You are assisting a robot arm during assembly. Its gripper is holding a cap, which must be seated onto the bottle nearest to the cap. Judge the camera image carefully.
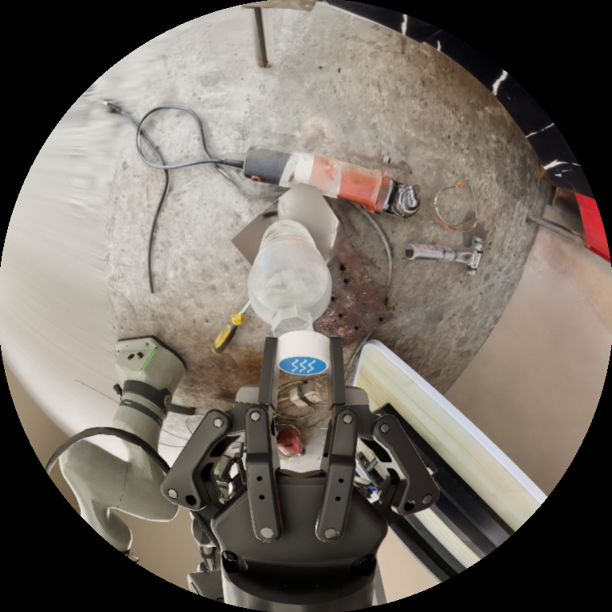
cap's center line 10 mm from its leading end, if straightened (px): (305, 356)
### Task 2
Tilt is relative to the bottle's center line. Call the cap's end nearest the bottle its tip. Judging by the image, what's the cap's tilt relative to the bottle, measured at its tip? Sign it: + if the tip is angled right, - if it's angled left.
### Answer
8°
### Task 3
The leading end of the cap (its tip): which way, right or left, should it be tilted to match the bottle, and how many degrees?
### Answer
Left, 8°
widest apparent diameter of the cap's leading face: 53 px
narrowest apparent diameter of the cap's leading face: 25 px
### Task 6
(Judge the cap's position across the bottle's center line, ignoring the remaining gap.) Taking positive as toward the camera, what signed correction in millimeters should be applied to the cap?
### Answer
+4.7 mm
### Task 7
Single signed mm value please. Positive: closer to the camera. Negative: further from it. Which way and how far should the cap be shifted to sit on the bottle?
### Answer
4.7
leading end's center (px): (303, 344)
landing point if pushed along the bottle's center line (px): (302, 337)
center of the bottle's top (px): (293, 332)
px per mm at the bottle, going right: 1.7
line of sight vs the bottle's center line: 39 deg
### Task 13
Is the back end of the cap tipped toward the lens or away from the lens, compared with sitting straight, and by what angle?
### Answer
Away from the lens, 19°
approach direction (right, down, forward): [-0.11, -0.52, 0.85]
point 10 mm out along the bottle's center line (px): (294, 343)
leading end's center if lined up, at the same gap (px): (293, 339)
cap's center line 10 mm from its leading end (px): (303, 359)
